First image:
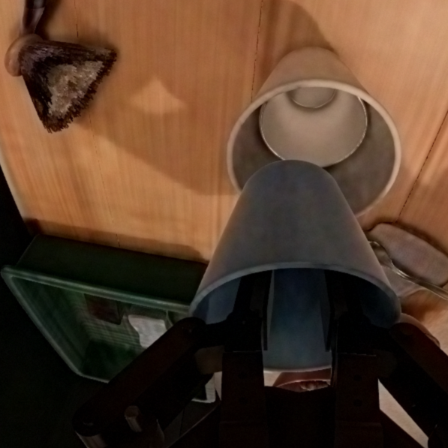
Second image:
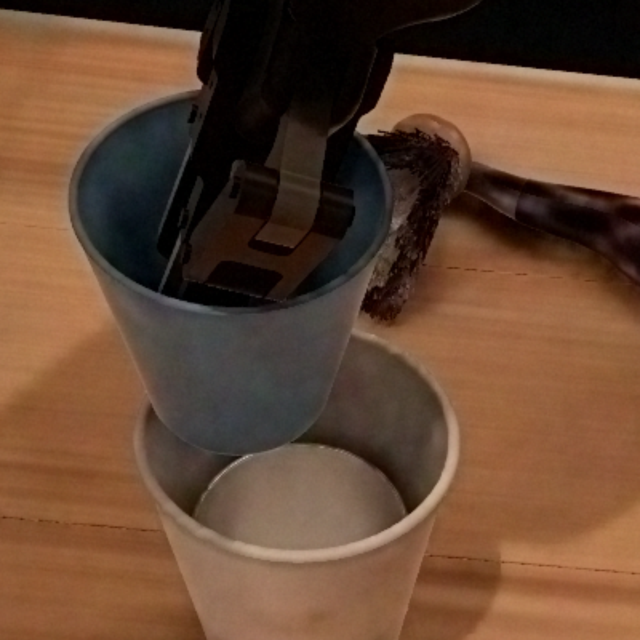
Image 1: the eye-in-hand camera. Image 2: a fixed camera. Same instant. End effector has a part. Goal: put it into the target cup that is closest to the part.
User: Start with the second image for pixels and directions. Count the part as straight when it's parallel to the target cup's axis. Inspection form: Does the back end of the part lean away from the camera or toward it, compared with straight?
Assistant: The back end leans 3.1° toward the camera.
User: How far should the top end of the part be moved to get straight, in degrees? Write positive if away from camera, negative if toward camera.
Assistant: +3.1°
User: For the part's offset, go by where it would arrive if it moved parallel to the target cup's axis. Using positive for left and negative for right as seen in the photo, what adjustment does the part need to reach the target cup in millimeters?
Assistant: -16 mm
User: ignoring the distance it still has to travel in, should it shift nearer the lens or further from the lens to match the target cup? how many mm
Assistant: nearer the lens, 12 mm
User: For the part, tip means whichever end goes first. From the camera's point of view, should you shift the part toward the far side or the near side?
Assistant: The near side
